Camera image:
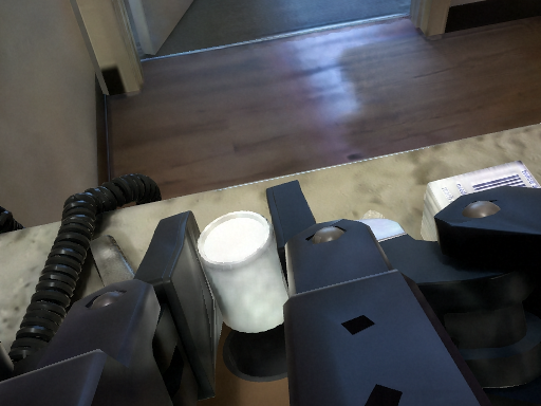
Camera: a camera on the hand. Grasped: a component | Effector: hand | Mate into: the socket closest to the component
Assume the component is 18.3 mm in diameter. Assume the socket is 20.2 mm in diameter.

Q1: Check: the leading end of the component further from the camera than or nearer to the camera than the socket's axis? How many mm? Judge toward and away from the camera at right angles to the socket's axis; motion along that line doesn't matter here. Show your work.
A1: Leading end at (259, 298), socket at (273, 340)
Gap along the axis ≈ 7.9 mm
Pushed straight in, it lands at (269, 325)
Its miss has a component of 14.8 px further from the camera
Scale that way ≈ 3.13 px/mm
Offset = 14.8 / 3.13 = 4.7 mm
Answer: Further, 4.7 mm
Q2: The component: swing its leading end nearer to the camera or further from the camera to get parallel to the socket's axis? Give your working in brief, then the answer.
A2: Leading end at (259, 298)
10 mm back along its center line: (247, 268)
If it were straight, that would be at (245, 262)
The difference has a component of 5.6 px nearer to the camera
At about 2.77 px/mm, that's 5.6 / 2.77 = 2.0 mm
Its back end leans asin(2.0 / 10) = 12° that way, so its leading end points further from the camera
Answer: Nearer
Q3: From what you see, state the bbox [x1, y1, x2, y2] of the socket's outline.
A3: [228, 307, 320, 376]
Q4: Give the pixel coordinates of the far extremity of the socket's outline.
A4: (263, 311)
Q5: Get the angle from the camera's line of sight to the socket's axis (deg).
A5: 48°
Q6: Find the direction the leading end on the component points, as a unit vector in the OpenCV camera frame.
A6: [0.24, 0.72, 0.65]
